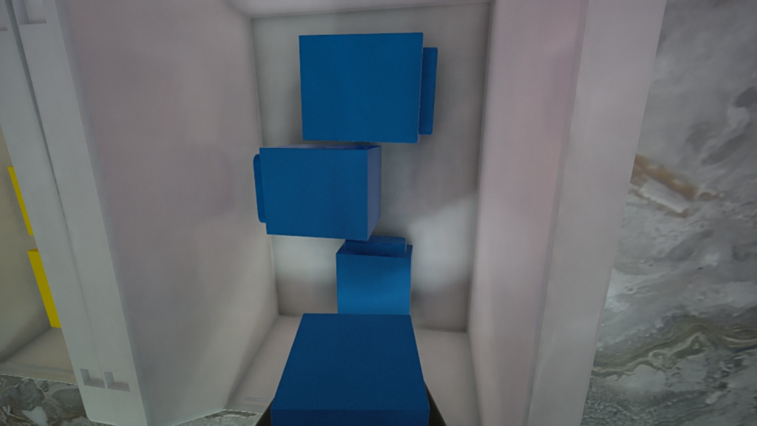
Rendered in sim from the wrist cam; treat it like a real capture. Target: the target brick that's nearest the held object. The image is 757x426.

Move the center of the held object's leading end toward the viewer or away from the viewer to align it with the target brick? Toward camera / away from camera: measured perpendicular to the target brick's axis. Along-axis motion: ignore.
toward
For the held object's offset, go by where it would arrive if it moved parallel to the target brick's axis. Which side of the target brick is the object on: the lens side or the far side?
the far side
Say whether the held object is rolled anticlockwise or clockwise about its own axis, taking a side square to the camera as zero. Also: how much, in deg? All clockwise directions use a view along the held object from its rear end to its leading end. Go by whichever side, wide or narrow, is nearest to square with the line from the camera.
anticlockwise, 2°
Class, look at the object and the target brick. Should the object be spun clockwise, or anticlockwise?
anticlockwise
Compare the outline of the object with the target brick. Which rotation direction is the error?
Clockwise
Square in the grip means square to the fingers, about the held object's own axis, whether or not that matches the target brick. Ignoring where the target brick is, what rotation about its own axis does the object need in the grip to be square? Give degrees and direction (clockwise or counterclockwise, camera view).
2° counterclockwise
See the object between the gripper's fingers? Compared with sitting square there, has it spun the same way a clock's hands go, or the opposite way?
It has spun the same way as a clock's hands, by 2°.
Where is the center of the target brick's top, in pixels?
[372, 297]
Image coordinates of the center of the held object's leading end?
[356, 366]
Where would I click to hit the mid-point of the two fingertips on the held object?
[355, 389]
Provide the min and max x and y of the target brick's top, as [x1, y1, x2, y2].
[334, 252, 411, 340]
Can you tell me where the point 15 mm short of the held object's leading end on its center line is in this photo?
[353, 408]
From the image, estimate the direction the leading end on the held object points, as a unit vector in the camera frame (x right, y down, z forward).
[-0.03, -0.29, 0.96]
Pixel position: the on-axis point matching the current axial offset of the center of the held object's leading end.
[351, 358]
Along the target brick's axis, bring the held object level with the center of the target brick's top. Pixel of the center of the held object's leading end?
[376, 303]
